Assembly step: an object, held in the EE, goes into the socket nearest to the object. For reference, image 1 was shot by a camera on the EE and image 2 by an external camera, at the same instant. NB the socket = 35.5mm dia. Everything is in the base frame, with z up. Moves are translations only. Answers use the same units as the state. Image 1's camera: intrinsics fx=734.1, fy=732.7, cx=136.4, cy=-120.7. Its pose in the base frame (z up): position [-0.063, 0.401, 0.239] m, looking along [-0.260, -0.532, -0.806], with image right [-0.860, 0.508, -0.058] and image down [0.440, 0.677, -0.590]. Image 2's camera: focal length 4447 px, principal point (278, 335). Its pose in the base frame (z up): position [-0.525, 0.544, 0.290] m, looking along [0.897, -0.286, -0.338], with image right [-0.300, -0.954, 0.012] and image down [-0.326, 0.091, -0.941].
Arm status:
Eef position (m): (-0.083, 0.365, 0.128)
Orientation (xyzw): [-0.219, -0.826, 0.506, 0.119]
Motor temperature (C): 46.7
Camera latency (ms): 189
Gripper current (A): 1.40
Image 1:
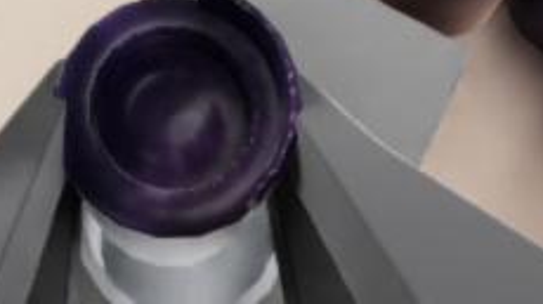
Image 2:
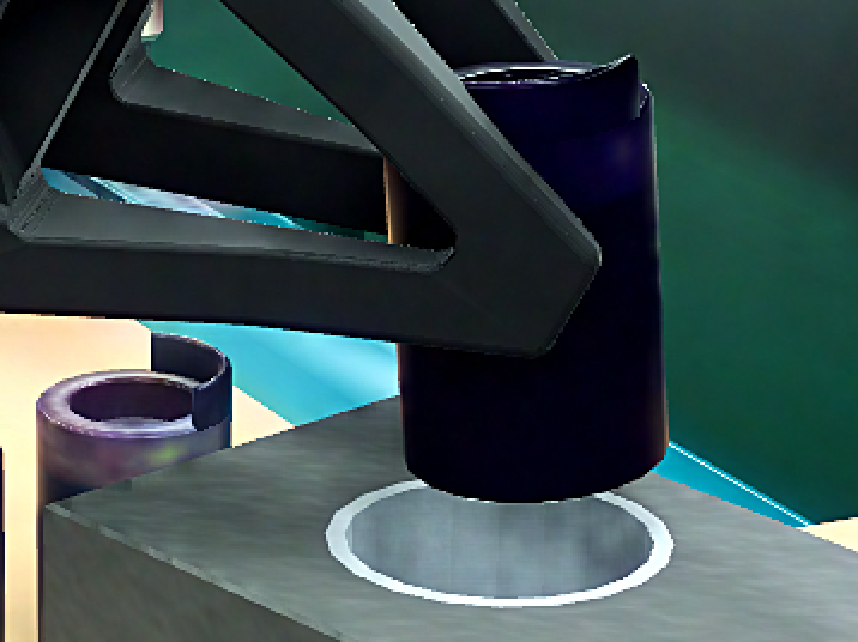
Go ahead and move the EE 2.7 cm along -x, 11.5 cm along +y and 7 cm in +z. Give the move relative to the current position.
(-0.027, 0.115, 0.070)

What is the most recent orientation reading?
[-0.219, -0.826, 0.506, 0.119]
